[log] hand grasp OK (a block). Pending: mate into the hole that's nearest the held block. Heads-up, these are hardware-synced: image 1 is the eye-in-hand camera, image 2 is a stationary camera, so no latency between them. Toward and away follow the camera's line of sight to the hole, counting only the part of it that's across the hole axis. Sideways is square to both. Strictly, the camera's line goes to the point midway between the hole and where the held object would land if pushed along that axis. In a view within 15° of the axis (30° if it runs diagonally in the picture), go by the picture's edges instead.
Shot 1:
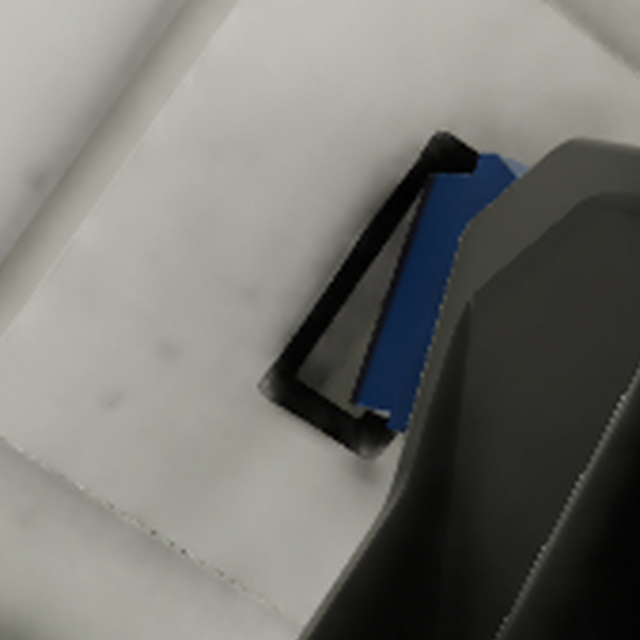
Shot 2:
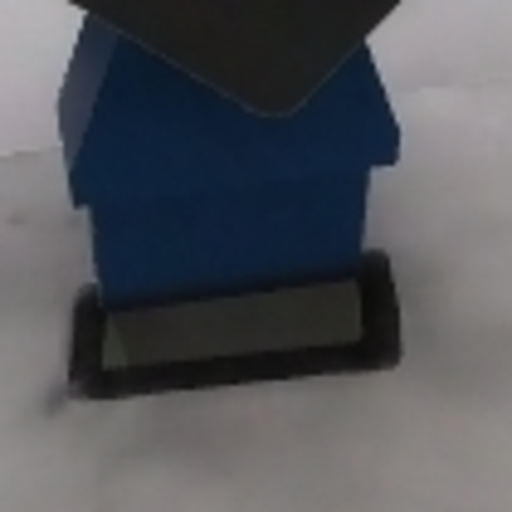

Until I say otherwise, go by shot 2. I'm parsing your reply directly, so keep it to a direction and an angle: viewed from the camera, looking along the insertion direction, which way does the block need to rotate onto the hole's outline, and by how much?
clockwise 12°
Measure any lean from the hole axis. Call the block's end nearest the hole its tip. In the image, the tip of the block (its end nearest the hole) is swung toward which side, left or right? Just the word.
left
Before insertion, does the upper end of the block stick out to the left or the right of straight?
right
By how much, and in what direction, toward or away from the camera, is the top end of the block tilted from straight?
4° away from the camera
